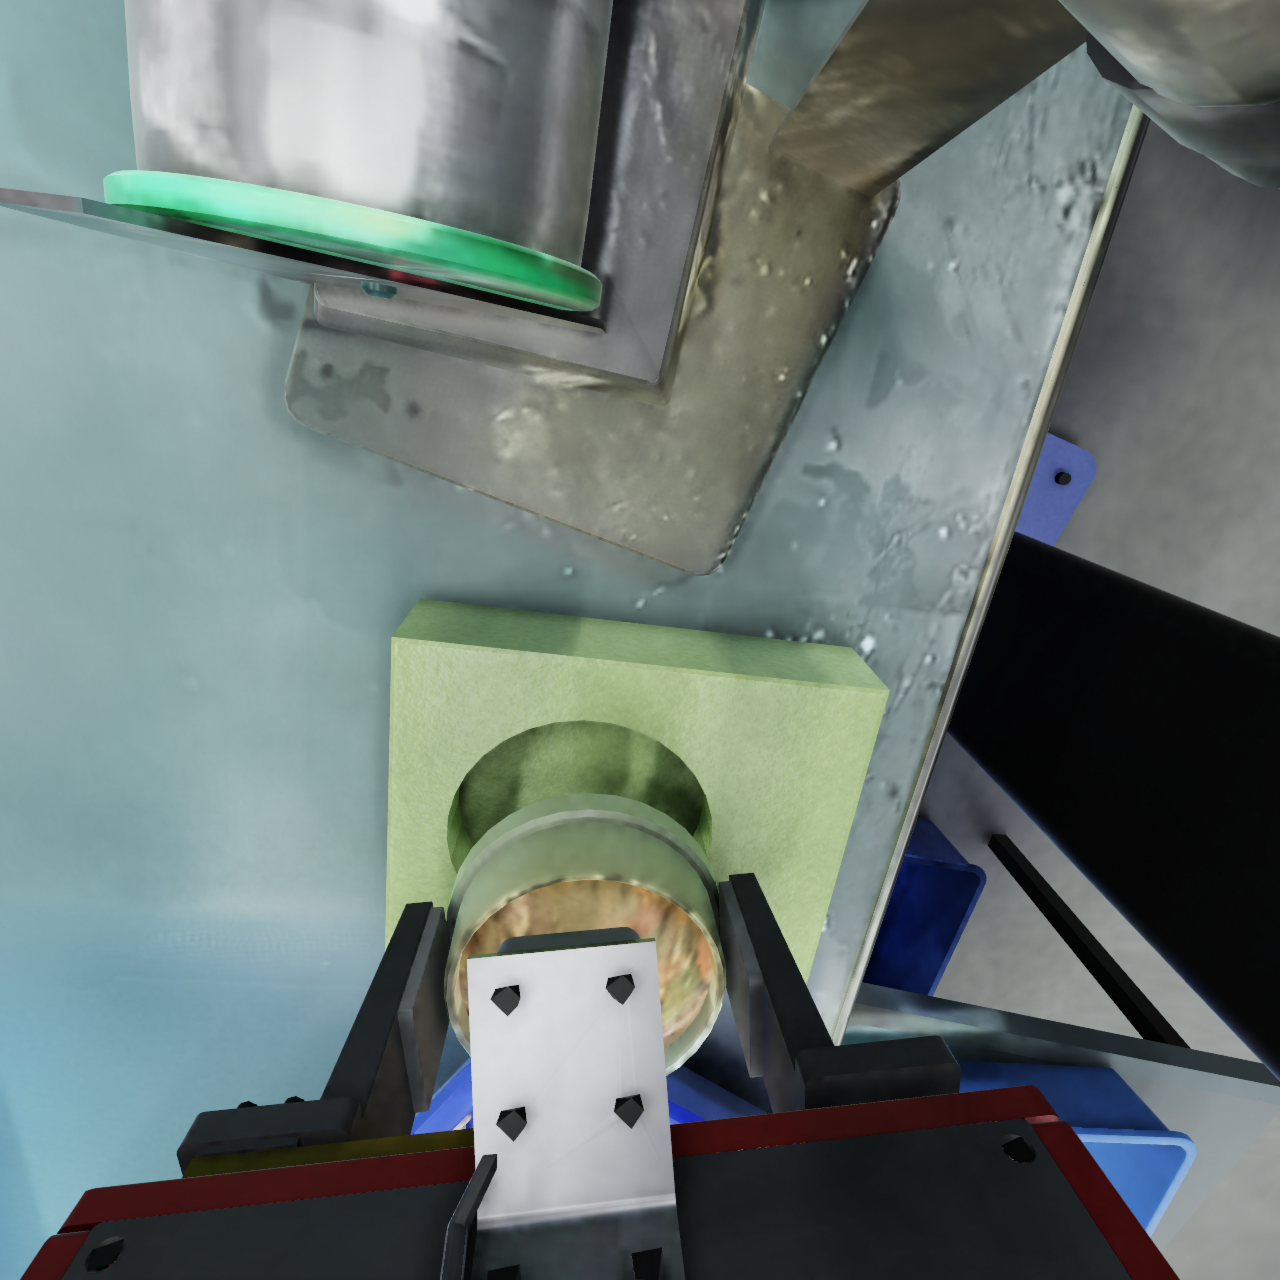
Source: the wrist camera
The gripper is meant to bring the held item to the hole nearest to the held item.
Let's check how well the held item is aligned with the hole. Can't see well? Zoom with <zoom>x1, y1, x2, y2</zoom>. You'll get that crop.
<zoom>360, 620, 840, 1100</zoom>
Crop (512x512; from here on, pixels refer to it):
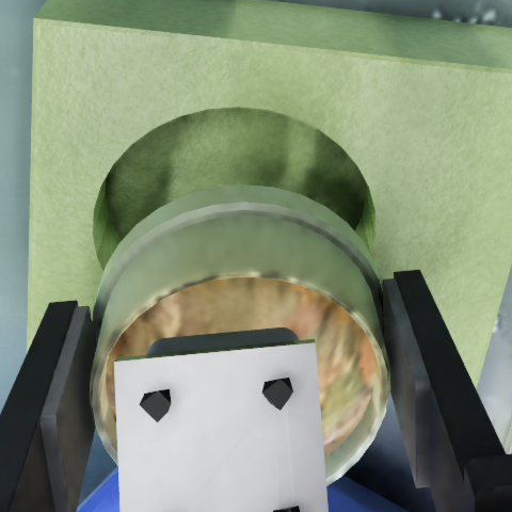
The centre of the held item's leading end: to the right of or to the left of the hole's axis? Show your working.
Leading end at [241, 308], hole at [235, 233]
Gap along the axis ≈ 9.6 mm
Pushed straight in, it lands at [241, 284]
Its miss has a component of 7.4 px to the right
Scale that way ≈ 3.73 px/mm
Offset = 7.4 / 3.73 = 2.0 mm
Final answer: right
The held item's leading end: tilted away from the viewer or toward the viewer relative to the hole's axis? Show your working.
If it were straight, the held item would be seen about 41° from end-on
It's seen about 38° from end-on
Its back end leans 41 - 38 = 3° toward the viewer, so its leading end points away from the viewer
Final answer: away
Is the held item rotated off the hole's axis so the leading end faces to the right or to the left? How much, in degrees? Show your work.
Leading end at [241, 308]
10 mm back along its center line: [241, 334]
If it were straight, that would be at [240, 336]
The difference has a component of 0.9 px to the right
At about 4.03 px/mm, that's 0.9 / 4.03 = 0.2 mm
Its back end leans asin(0.2 / 10) = 1° that way, so its leading end points to the left
Final answer: 1 deg left
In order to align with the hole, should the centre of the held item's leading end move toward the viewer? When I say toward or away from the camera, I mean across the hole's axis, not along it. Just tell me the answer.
yes
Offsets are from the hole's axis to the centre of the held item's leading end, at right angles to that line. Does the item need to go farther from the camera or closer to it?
Closer to the camera, by 16.5 mm.
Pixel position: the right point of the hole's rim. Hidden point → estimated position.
[375, 234]
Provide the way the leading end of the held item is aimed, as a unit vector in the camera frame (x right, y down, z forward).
[-0.08, -0.30, 0.95]
